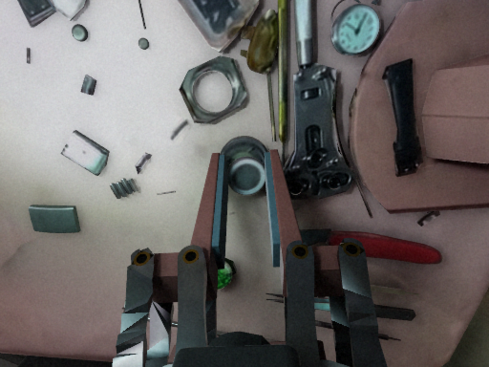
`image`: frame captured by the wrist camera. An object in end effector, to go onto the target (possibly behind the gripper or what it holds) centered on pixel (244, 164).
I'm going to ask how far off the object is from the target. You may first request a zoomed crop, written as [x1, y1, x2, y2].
[180, 100, 300, 220]
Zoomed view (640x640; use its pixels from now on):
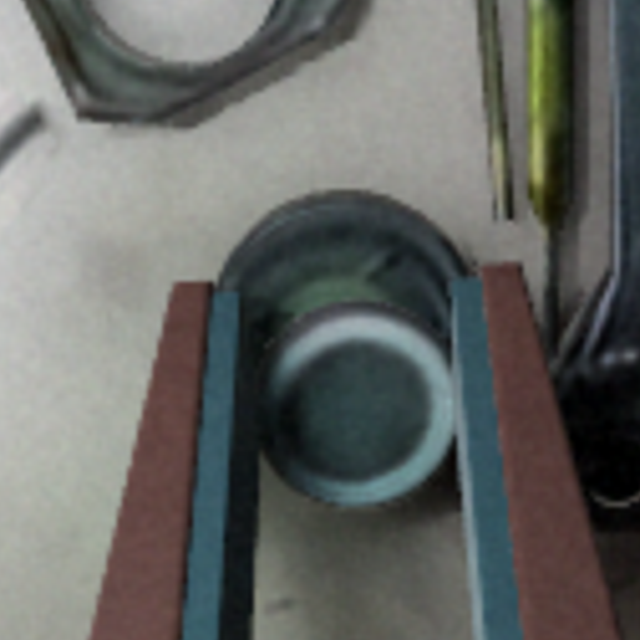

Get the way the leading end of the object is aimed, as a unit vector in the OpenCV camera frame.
[0.02, -0.29, 0.96]

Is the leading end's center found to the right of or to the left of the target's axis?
right

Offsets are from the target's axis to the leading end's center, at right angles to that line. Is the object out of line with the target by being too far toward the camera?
No

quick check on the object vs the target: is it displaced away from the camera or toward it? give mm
away from the camera, 4.8 mm

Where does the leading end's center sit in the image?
(357, 403)

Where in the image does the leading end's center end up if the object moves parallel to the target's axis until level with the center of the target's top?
(358, 384)

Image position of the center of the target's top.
(343, 344)
